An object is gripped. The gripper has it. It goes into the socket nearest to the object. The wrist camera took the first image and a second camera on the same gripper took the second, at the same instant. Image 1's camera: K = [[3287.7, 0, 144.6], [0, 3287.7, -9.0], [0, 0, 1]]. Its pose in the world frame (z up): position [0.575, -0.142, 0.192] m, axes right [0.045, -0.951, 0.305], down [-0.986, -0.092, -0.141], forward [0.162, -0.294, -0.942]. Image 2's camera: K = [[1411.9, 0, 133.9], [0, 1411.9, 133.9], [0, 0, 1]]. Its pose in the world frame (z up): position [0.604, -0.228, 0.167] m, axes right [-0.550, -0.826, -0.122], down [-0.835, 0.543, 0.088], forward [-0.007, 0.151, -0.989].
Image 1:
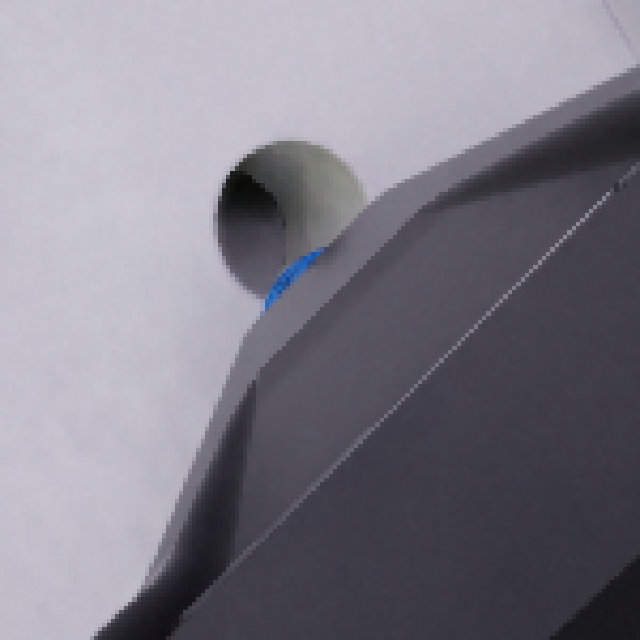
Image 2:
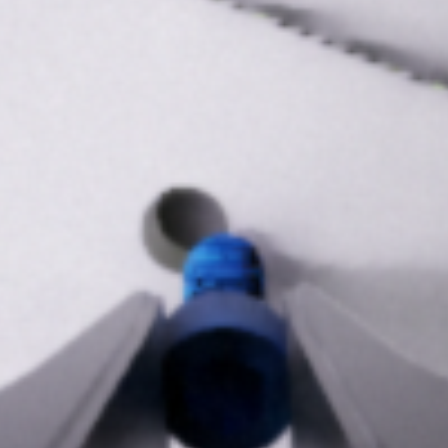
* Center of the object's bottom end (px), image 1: (330, 319)
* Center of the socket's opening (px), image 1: (296, 223)
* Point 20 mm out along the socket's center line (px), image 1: (435, 193)
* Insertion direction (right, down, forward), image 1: [-0.30, 0.14, 0.94]
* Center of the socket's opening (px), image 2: (185, 230)
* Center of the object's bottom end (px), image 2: (224, 268)
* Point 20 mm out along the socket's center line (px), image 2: (166, 264)
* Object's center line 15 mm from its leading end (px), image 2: (223, 329)
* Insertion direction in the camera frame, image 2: [0.12, -0.09, 0.99]
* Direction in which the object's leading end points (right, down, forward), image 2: [0.06, -0.29, 0.96]
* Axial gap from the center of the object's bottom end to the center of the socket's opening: 1.9 mm
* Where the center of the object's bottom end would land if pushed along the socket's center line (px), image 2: (225, 265)
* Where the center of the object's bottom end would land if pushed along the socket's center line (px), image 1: (317, 321)

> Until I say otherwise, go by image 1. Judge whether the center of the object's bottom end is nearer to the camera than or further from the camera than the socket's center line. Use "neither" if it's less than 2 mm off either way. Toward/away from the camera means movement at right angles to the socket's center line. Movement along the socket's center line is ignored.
neither

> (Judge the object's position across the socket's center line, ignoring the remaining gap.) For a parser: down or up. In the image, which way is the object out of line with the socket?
down

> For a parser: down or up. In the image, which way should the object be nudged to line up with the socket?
up

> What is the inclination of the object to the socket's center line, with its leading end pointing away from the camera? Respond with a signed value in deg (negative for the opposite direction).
+6

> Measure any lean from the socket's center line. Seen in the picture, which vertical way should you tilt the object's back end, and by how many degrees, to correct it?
Up, 10°
